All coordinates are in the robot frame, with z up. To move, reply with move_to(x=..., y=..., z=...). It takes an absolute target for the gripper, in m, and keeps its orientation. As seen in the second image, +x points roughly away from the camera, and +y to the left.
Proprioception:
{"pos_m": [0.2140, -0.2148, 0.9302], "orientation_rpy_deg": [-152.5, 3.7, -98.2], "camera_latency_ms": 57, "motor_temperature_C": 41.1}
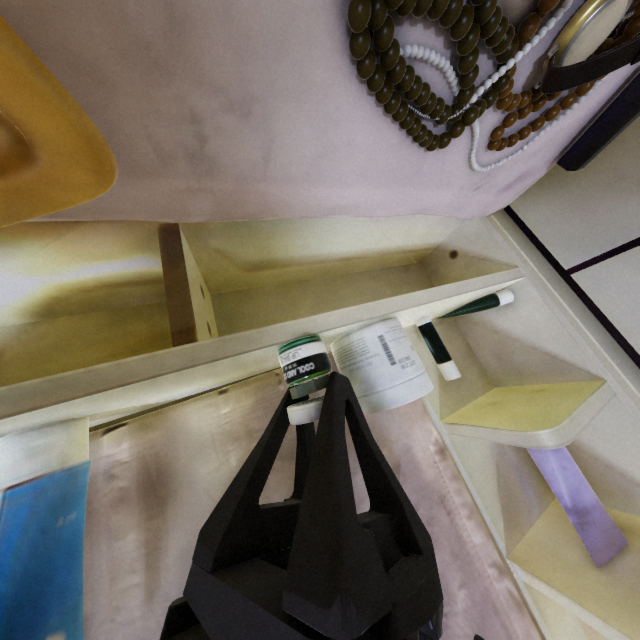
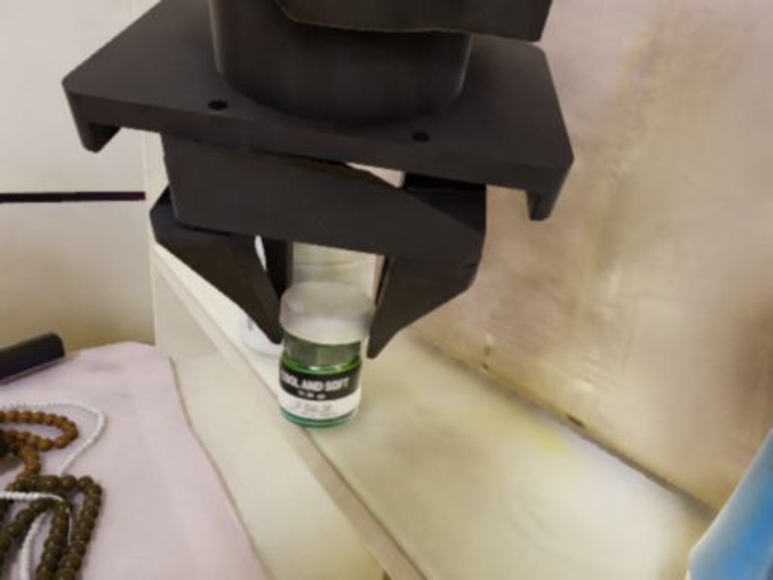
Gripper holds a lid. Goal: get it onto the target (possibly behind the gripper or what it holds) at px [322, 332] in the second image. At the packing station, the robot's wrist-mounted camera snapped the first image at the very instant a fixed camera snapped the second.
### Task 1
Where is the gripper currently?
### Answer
[0.2140, -0.2148, 0.9302]
